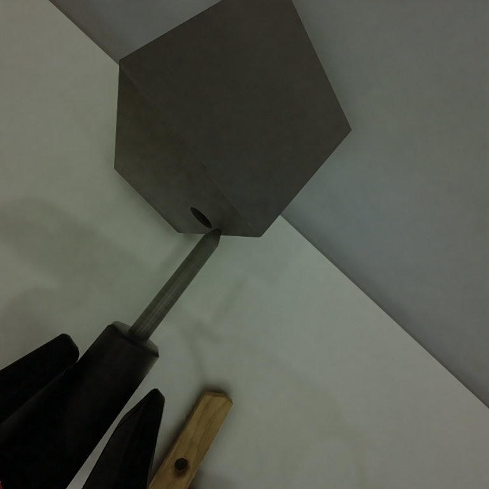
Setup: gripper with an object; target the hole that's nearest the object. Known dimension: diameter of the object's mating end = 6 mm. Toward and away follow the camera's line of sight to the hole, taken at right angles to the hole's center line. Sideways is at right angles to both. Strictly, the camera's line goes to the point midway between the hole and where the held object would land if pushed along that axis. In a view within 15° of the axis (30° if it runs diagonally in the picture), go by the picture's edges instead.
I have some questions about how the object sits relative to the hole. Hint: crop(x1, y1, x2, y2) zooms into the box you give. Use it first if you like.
crop(160, 170, 300, 310)
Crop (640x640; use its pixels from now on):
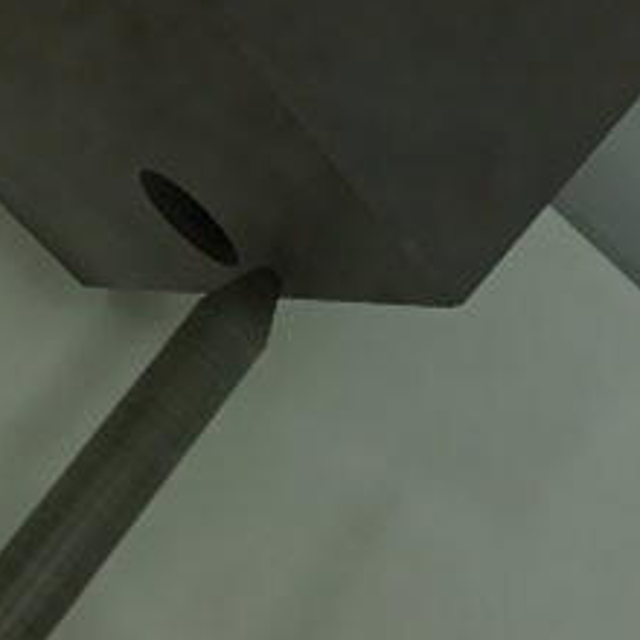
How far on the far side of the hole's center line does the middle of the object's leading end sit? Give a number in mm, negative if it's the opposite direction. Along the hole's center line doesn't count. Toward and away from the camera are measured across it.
-6.9
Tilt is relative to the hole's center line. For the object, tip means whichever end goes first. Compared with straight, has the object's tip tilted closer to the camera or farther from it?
Farther from the camera.
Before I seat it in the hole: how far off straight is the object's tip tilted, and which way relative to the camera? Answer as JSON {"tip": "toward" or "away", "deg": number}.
{"tip": "away", "deg": 3}
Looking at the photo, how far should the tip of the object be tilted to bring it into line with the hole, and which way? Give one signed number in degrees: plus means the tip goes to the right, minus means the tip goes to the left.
5°
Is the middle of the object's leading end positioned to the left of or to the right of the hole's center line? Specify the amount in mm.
right, 7.4 mm
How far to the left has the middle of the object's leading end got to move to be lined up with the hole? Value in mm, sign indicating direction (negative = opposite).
7.4
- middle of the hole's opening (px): x=188, y=219
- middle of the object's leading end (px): x=272, y=272
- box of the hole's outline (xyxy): [140, 169, 237, 266]
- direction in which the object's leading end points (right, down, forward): [0.54, -0.77, 0.35]
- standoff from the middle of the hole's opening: 0.4 mm
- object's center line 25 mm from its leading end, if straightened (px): x=28, y=531
